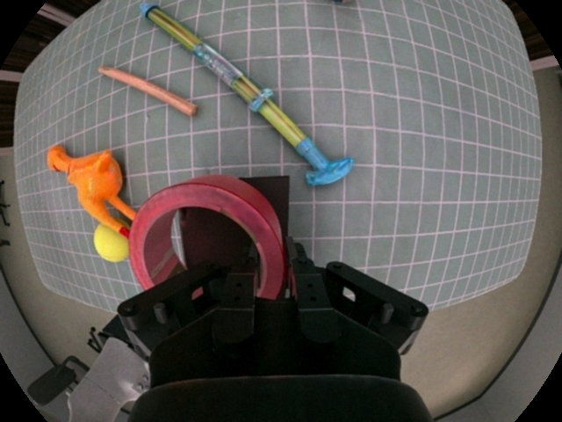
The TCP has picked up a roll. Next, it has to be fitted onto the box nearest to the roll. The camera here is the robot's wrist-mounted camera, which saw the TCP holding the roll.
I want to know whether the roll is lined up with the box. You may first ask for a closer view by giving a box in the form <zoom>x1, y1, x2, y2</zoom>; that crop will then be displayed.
<zoom>100, 140, 330, 370</zoom>
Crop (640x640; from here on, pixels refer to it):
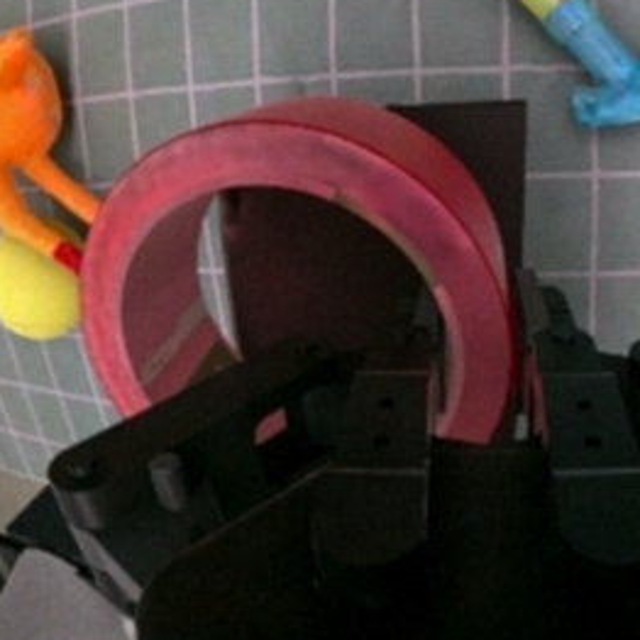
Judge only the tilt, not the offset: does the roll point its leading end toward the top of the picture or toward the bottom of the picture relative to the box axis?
up
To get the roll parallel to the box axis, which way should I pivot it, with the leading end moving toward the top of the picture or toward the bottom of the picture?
down
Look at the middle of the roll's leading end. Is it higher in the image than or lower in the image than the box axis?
higher
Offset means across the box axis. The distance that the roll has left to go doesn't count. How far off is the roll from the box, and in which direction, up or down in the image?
9 mm up
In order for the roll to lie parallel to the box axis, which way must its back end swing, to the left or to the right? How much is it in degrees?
left, 6°
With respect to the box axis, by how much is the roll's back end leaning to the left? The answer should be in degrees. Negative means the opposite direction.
-6
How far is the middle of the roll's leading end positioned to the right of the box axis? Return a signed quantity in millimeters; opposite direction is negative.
-8
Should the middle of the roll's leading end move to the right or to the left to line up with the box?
right
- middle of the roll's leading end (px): (322, 280)
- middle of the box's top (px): (363, 292)
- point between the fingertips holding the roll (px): (479, 312)
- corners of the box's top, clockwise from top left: (207, 106), (528, 107), (516, 451), (248, 425)
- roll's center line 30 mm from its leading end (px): (296, 330)
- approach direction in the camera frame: [0.04, -0.24, 0.97]
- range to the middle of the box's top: 18.9 cm
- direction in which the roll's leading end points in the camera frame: [-0.06, -0.28, 0.96]
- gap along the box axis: 13 mm
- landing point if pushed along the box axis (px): (336, 265)
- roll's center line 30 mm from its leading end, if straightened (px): (284, 325)
